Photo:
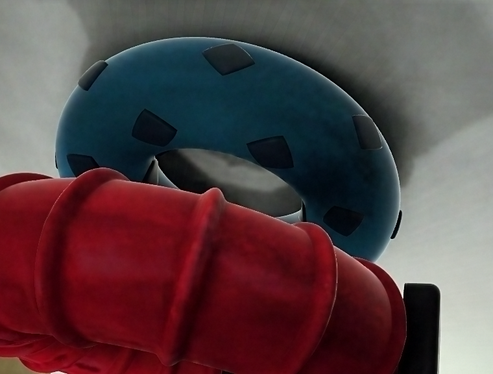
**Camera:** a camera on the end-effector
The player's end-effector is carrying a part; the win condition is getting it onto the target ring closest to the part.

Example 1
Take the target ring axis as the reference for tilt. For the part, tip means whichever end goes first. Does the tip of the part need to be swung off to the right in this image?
Yes.
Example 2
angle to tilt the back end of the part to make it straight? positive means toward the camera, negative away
+14°
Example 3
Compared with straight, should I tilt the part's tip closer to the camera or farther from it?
Farther from the camera.
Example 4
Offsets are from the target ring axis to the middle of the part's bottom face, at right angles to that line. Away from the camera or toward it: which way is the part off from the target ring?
toward
